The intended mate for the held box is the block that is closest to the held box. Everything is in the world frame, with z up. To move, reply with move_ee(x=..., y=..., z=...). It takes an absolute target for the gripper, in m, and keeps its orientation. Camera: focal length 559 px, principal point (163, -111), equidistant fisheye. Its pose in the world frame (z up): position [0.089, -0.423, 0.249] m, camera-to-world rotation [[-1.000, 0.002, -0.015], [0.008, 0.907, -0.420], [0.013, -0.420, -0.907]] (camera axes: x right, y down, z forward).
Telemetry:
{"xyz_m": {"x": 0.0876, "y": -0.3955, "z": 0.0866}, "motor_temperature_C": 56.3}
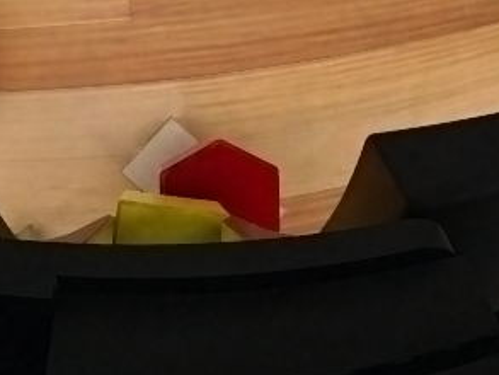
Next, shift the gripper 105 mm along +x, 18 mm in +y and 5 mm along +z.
move_ee(x=0.1926, y=-0.3775, z=0.0916)

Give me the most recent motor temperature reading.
56.3 C

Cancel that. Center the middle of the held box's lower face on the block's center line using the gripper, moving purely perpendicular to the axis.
move_ee(x=0.0704, y=-0.4065, z=0.0866)
